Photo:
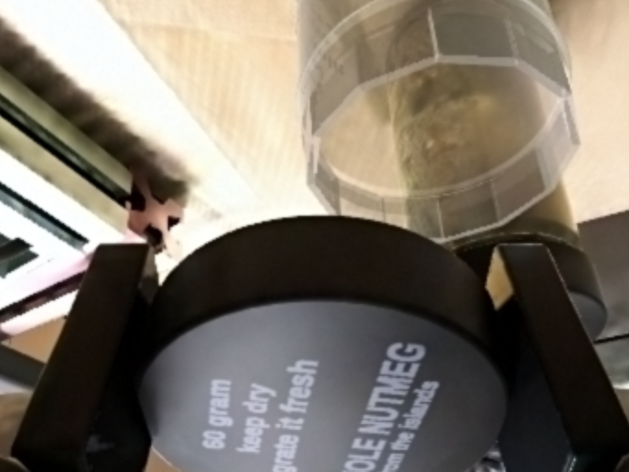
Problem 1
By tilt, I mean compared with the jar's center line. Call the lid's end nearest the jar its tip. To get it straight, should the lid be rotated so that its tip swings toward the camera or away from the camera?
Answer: Toward the camera
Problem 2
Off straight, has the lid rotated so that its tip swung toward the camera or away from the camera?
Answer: Away from the camera
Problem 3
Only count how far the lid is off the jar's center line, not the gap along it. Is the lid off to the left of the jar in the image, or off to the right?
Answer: It's off to the left.
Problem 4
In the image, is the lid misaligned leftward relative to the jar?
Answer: Yes
